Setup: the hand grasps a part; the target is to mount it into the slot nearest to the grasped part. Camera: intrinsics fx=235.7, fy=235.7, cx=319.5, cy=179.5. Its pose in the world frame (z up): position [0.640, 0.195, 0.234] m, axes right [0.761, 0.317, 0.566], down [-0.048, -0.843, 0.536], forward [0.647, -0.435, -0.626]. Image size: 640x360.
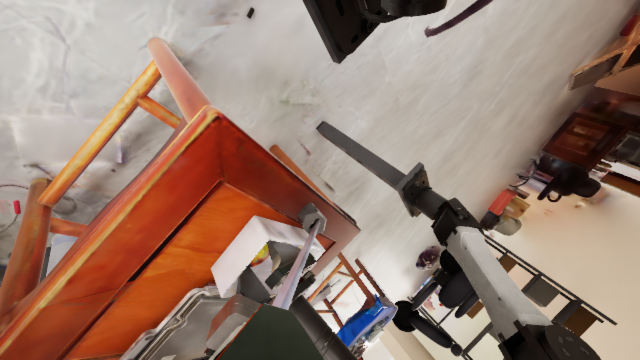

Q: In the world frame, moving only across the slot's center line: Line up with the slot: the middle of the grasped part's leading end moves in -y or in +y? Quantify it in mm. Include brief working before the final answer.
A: Move right ≈ -2.7 mm, along [0.69, 0.37, 0.62]
Move down in the image ≈ -5.9 mm, along [-0.12, -0.79, 0.60]
y: -2.7 × 0.37 + -5.9 × -0.79 = 3.7 mm
Answer: 3.7 mm +y
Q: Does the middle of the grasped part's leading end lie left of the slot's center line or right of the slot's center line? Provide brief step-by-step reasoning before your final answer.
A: Leading end at (315, 228), slot at (313, 223)
Gap along the axis ≈ 1.9 mm
Pushed straight in, it lands at (315, 228)
Its miss has a component of 1.9 px right
Scale that way ≈ 0.7 px/mm
Offset = 1.9 / 0.7 = 2.7 mm
Answer: Right
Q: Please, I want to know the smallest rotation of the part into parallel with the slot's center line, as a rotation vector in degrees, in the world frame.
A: [-2, -4, 0]
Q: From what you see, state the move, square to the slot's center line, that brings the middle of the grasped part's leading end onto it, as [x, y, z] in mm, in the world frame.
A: [-1.2, 3.6, -5.2]
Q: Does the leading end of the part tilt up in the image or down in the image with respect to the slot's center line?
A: Up
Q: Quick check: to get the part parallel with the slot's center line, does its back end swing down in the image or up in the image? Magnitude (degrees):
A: 3 degrees up
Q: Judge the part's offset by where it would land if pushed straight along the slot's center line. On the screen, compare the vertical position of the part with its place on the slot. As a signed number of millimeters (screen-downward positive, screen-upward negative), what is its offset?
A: +5.9 mm
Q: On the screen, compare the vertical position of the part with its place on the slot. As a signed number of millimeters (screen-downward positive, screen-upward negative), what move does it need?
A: -5.9 mm
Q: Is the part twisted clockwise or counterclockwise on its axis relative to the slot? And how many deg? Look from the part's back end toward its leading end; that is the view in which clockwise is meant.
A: 5 degrees counterclockwise
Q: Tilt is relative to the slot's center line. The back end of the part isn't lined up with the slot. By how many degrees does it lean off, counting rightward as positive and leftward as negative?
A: +3°
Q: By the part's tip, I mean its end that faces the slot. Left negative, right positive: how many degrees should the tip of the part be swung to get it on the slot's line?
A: 3°
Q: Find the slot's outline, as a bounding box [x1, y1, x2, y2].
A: [307, 217, 319, 230]
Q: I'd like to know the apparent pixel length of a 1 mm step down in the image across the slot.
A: 0.7
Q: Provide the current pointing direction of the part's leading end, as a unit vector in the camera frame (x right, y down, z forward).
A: [0.05, 0.06, 1.00]
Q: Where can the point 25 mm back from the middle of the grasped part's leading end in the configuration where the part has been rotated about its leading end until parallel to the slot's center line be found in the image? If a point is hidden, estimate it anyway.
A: (312, 230)
